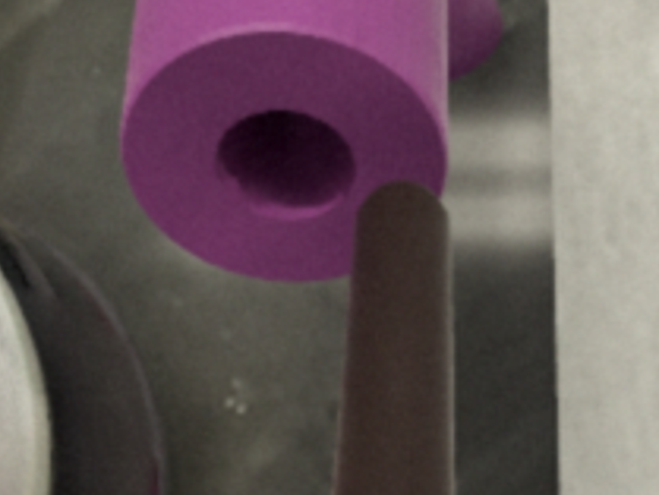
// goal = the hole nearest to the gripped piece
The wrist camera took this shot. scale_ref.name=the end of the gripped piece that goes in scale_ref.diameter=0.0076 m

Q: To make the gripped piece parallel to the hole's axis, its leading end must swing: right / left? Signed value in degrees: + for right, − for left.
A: -1
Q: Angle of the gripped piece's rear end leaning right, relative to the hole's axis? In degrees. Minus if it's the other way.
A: -1
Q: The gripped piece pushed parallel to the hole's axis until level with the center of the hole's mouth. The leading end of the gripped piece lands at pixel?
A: (403, 146)
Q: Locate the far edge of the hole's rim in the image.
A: (285, 219)
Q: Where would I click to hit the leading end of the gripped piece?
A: (403, 204)
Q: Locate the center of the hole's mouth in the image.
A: (285, 166)
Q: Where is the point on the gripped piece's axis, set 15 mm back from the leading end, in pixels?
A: (397, 373)
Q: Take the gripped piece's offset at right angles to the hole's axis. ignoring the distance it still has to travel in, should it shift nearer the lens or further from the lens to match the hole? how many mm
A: further from the lens, 2.4 mm
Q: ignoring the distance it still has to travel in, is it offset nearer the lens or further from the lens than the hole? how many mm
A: nearer the lens, 2.4 mm
